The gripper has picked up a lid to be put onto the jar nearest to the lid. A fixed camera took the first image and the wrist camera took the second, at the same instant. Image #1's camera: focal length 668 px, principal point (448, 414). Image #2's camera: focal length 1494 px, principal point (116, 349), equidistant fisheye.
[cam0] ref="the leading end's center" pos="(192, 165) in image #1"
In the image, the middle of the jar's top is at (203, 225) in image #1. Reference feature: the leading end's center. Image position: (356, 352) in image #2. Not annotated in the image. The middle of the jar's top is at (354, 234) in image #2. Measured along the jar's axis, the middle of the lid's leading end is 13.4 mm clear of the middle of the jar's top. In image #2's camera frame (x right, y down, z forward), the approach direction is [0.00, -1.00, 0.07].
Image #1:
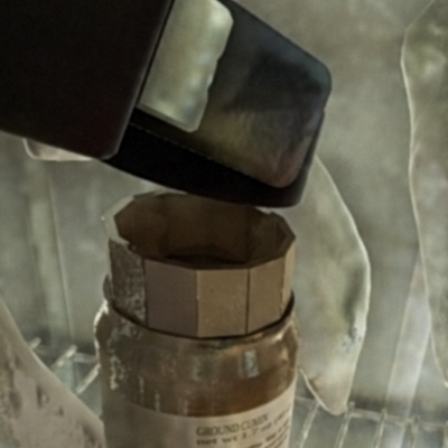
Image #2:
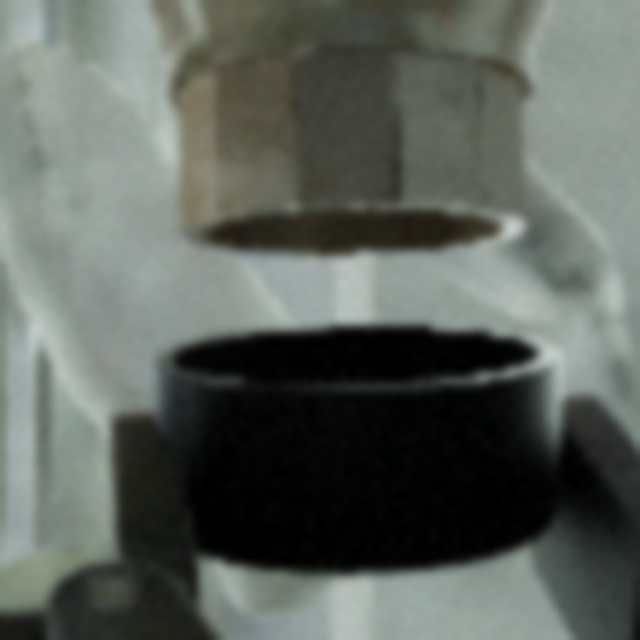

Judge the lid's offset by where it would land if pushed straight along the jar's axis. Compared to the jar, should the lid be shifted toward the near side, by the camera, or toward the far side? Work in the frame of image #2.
Toward the far side, 2.6 mm.

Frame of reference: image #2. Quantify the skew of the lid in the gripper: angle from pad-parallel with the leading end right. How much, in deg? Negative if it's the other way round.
0

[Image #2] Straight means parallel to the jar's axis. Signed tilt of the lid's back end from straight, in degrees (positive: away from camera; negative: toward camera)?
+12°
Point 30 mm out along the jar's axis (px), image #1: (203, 77)
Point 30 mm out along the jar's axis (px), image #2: (356, 504)
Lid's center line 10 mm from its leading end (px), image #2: (358, 442)
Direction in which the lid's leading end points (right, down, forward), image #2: [-0.04, -0.99, -0.15]
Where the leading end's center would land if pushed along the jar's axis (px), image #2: (354, 231)
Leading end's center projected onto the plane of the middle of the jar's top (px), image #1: (192, 227)

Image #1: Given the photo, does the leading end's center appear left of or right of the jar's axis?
Left

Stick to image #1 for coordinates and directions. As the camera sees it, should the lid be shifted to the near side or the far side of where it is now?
the far side
